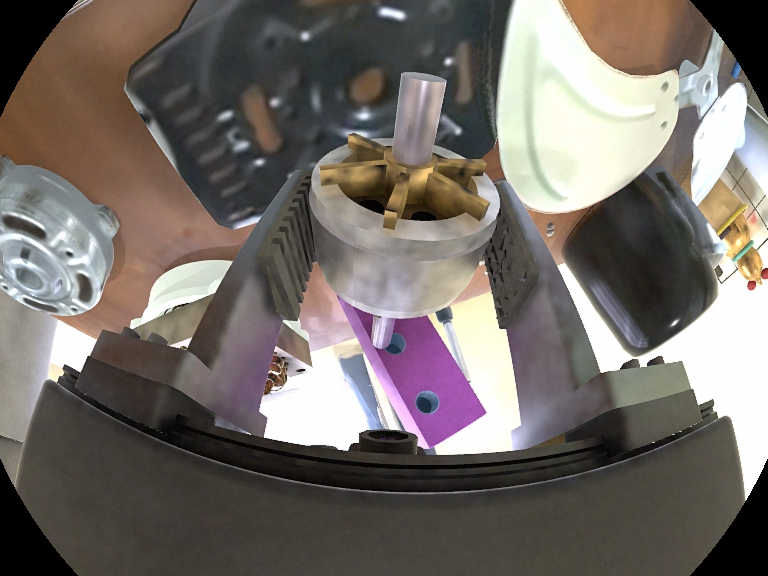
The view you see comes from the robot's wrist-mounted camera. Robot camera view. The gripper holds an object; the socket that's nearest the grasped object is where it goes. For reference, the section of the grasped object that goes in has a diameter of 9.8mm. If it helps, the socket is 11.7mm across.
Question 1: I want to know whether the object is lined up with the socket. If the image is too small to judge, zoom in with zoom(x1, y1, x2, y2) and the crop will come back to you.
zoom(340, 290, 440, 390)
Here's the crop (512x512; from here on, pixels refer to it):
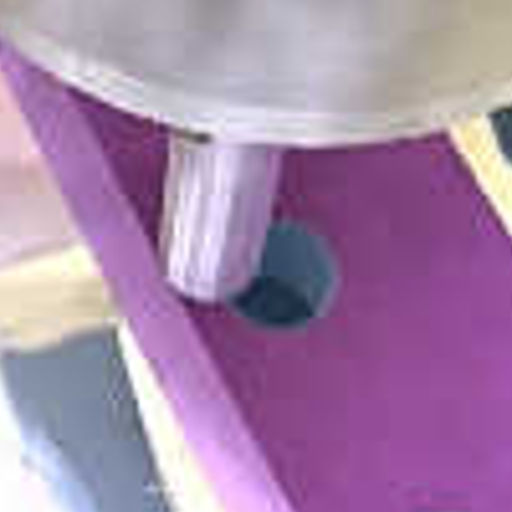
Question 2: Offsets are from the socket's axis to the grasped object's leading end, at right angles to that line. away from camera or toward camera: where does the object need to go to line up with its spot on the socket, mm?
away from camera, 3.0 mm
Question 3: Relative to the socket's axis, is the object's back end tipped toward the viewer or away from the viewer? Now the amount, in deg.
5.9 deg away
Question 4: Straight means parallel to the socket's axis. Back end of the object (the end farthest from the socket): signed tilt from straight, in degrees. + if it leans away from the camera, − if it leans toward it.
5.9°
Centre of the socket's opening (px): (277, 275)
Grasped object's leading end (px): (209, 255)
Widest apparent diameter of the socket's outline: 112 px
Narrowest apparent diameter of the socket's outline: 102 px
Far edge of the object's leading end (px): (218, 213)
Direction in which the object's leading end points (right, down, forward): [-0.09, 0.60, 0.79]
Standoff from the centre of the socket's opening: 9.2 mm
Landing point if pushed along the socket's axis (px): (204, 287)
